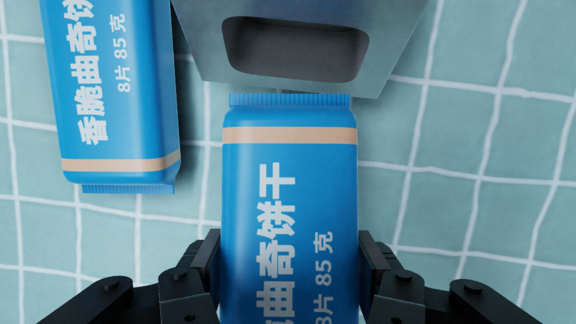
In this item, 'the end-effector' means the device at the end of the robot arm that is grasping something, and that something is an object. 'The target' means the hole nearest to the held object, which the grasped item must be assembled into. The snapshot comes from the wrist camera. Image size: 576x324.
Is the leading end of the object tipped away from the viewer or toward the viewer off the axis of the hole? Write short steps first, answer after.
If it were straight, the object would be seen about 61° from end-on
It's seen about 76° from end-on
Its back end leans 76 - 61 = 15° away from the viewer, so its leading end points toward the viewer
Final answer: Toward
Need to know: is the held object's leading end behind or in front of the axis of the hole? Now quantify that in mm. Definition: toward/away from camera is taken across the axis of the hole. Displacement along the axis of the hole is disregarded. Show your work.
Leading end at (289, 93), hole at (293, 53)
Gap along the axis ≈ 8.9 mm
Pushed straight in, it lands at (291, 75)
Its miss has a component of 22.1 px away from the viewer
Scale that way ≈ 1.39 px/mm
Offset = 22.1 / 1.39 = 15.9 mm
Final answer: 15.9 mm behind
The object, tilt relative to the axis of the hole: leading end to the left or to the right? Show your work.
Leading end at (289, 93)
50 mm back along its center line: (289, 213)
If it were straight, that would be at (275, 210)
The difference has a component of 14.7 px to the right
At about 2.53 px/mm, that's 14.7 / 2.53 = 5.8 mm
Its back end leans asin(5.8 / 50) = 7° that way, so its leading end points to the left
Final answer: Left
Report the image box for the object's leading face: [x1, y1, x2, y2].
[233, 93, 345, 94]
